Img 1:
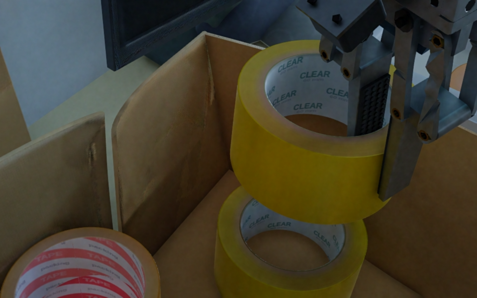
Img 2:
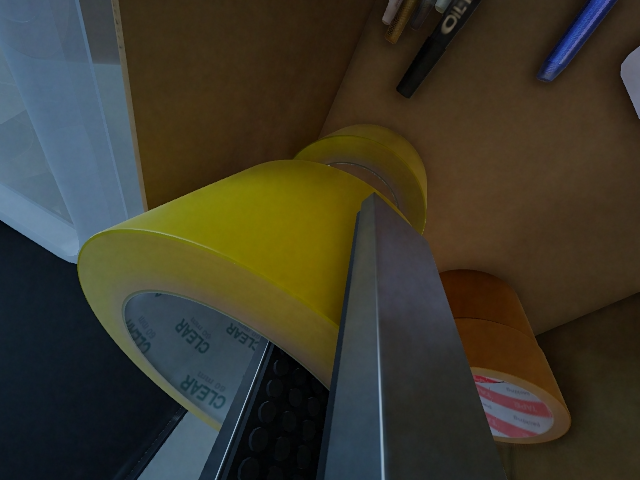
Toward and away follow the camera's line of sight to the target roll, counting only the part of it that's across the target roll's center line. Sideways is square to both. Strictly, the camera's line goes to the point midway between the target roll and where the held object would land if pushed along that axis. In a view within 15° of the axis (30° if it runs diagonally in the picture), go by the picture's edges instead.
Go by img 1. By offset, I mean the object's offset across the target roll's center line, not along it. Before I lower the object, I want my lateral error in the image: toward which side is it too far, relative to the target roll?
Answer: The right.
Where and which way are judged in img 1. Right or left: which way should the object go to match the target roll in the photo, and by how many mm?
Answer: Left, 4.4 mm
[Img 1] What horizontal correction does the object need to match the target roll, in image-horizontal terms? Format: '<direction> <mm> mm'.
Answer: left 4.4 mm
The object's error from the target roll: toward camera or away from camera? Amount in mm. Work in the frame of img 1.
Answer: Toward camera, 3.2 mm.
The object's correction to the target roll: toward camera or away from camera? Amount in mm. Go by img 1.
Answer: Away from camera, 3.2 mm.
